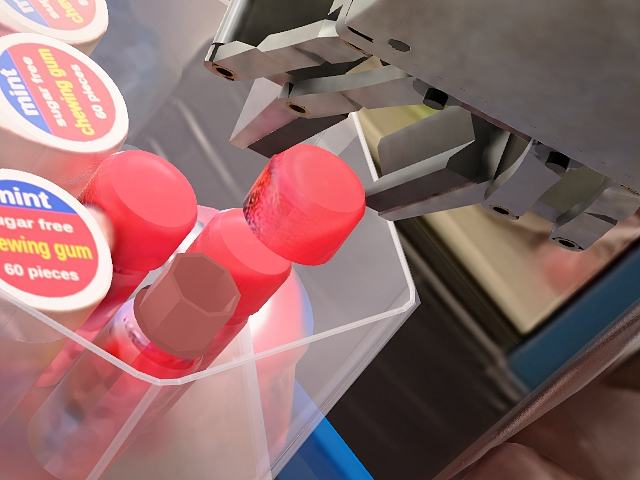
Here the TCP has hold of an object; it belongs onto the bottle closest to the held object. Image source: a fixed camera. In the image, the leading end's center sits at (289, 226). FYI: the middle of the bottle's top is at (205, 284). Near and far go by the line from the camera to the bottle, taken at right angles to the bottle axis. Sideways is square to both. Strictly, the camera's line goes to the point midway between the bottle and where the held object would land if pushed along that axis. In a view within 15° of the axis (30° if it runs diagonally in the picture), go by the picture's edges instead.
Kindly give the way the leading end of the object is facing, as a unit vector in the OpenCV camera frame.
[-0.49, 0.66, 0.57]
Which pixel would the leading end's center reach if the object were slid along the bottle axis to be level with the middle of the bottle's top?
(229, 295)
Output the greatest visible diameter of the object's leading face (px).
106
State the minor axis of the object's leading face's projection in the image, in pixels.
61
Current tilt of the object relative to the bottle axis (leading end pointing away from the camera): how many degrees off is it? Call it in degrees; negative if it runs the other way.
-1.1
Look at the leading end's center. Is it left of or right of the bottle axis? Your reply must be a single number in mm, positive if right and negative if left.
+7.3
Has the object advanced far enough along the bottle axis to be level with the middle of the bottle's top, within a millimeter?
no
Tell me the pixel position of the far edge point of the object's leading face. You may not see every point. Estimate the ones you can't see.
(308, 203)
